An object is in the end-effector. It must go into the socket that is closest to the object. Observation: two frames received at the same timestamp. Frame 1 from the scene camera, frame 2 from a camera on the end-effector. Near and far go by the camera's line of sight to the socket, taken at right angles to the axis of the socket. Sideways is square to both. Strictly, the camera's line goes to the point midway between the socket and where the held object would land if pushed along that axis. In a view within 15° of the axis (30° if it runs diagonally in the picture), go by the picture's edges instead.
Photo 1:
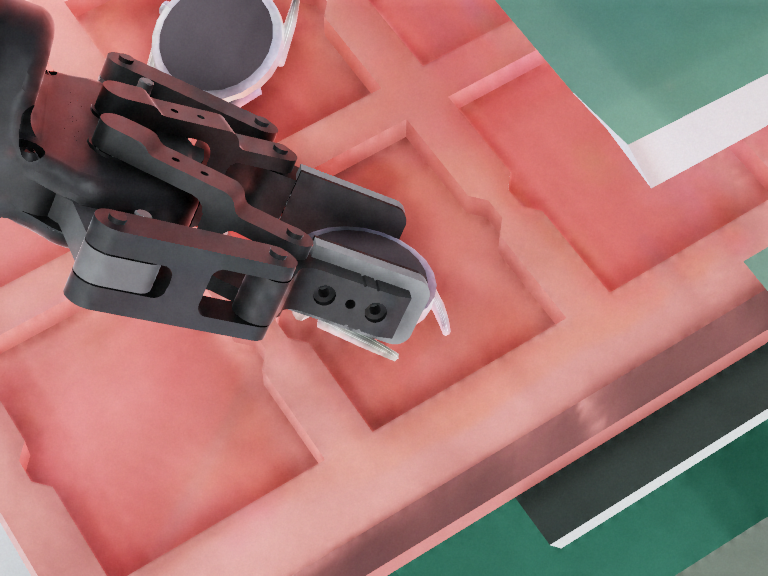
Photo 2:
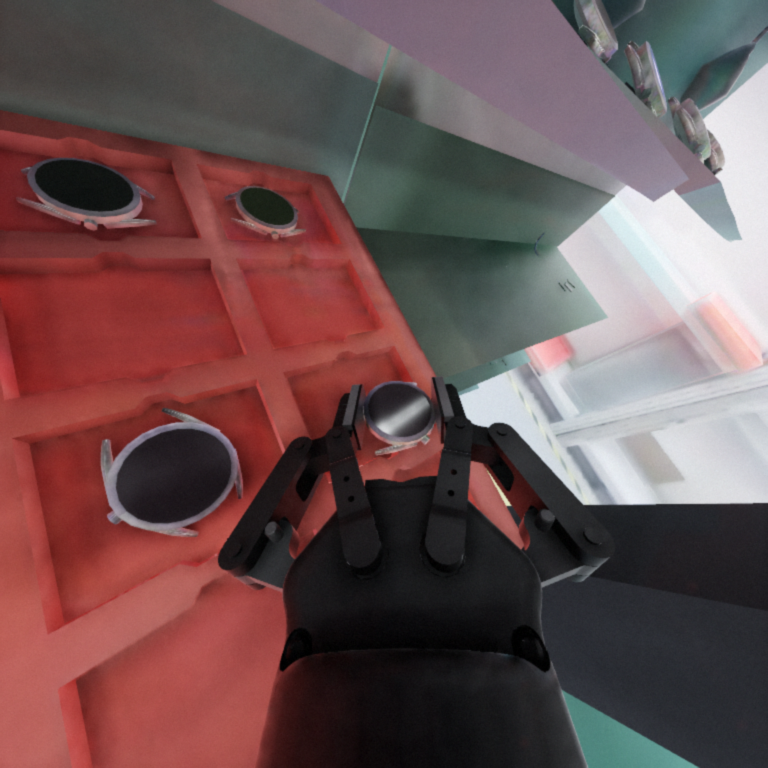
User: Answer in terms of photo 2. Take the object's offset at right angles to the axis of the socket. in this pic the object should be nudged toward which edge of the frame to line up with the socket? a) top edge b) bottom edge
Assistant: a
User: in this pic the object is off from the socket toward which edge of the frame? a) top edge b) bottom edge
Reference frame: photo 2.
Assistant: b
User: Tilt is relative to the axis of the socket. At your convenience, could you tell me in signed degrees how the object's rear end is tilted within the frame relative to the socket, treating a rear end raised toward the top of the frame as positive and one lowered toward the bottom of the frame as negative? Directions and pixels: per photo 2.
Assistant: +23°
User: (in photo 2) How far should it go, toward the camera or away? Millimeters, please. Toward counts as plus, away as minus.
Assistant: +5 mm
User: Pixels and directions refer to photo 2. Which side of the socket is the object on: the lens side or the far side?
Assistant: the far side
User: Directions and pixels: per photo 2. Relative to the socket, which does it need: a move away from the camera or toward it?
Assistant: toward
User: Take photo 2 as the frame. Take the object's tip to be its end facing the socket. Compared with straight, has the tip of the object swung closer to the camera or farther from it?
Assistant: farther
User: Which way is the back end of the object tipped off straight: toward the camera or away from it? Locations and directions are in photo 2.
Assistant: The back end is tipped toward the camera.
